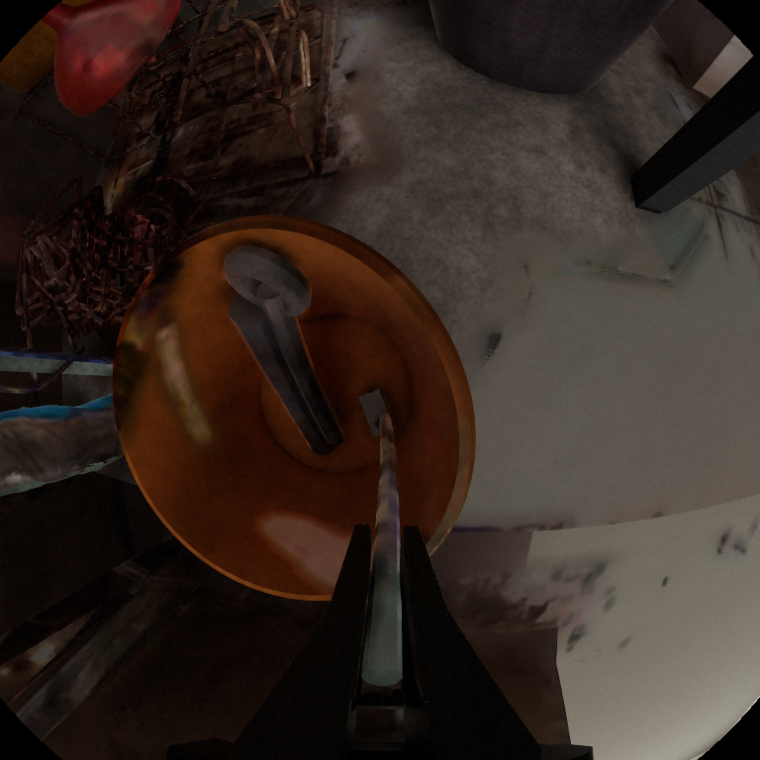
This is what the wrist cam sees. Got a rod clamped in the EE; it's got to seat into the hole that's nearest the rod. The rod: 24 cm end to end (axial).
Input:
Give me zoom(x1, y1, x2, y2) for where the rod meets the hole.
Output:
zoom(340, 360, 440, 460)
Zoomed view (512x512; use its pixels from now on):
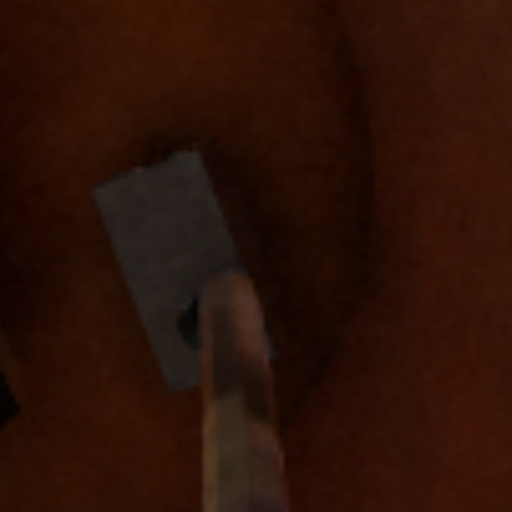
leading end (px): [229, 298]
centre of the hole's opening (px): [208, 323]
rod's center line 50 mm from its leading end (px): [228, 396]
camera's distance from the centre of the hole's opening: 30.6 cm
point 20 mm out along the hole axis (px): [192, 344]
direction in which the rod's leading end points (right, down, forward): [0.02, -0.17, 0.98]
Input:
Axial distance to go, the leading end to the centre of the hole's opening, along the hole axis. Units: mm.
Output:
Hard to tell when looking along the axis: roughly 0 to 17 mm. A side view would help.
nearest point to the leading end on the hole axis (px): [206, 327]
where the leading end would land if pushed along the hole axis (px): [232, 295]
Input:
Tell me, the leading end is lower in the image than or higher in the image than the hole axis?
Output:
higher
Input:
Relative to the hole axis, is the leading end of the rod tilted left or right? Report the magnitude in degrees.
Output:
left, 6.8°
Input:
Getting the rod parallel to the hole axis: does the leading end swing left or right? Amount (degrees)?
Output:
right, 6.8°
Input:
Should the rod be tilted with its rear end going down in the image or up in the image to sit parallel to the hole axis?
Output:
up
